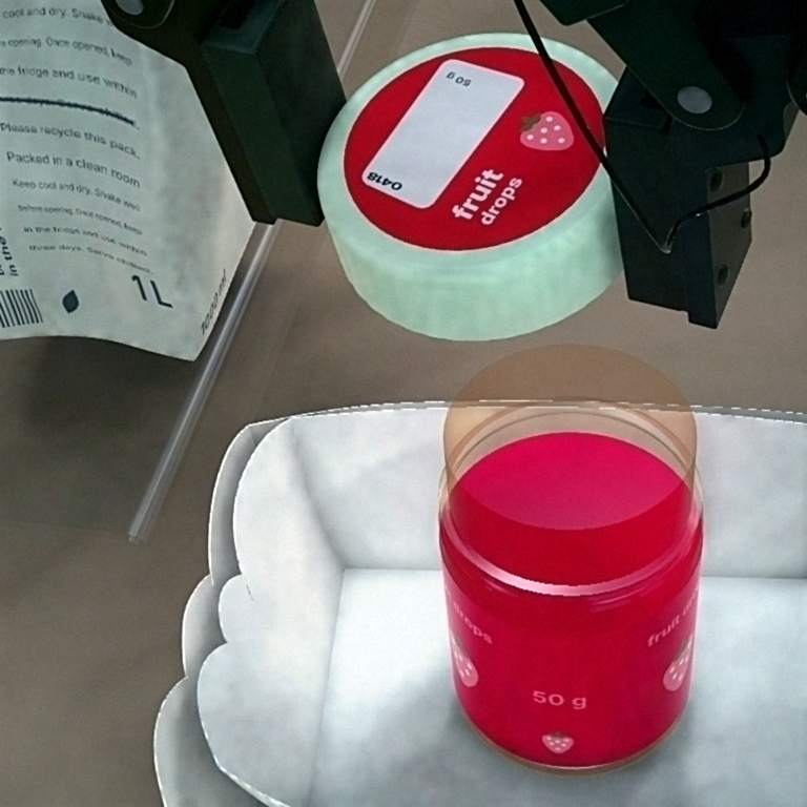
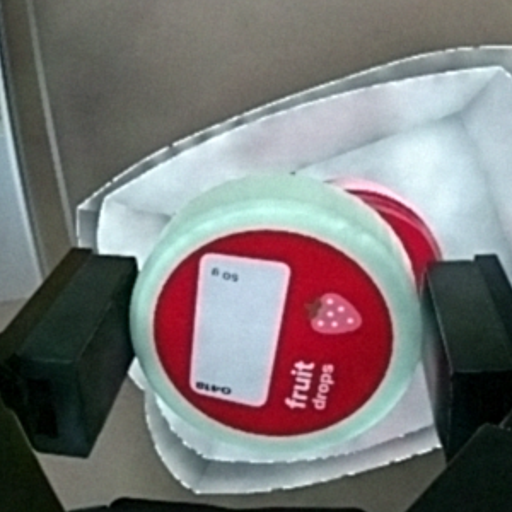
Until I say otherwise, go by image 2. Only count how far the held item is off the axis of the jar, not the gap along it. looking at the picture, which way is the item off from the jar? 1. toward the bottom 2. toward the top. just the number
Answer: 2
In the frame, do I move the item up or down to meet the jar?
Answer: down
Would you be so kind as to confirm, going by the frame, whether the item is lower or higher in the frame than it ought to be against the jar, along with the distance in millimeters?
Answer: Higher, 8.6 mm
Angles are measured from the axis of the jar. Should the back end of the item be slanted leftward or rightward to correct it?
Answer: It should be slanted rightward.
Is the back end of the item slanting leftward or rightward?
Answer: It slants leftward.
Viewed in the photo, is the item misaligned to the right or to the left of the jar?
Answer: Left
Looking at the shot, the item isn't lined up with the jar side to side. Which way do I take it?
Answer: Right
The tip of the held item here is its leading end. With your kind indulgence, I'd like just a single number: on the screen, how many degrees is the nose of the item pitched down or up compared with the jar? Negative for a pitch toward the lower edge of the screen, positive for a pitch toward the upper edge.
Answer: +13°
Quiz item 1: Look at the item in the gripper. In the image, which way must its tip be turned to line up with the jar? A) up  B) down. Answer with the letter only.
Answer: B
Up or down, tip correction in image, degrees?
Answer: Down 13°
